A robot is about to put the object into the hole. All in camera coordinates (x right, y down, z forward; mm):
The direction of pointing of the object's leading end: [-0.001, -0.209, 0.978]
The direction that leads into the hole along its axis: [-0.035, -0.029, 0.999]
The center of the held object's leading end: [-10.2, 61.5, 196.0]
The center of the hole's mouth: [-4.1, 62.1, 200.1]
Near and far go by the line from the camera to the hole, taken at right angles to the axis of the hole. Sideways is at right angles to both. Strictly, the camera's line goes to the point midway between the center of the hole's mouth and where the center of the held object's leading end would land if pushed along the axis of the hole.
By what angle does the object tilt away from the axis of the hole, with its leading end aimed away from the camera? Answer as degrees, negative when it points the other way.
-10
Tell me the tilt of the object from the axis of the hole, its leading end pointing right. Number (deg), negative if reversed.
2
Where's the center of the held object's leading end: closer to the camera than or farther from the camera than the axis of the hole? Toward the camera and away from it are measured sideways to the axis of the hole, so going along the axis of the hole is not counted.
closer
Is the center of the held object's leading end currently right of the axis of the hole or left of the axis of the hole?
left
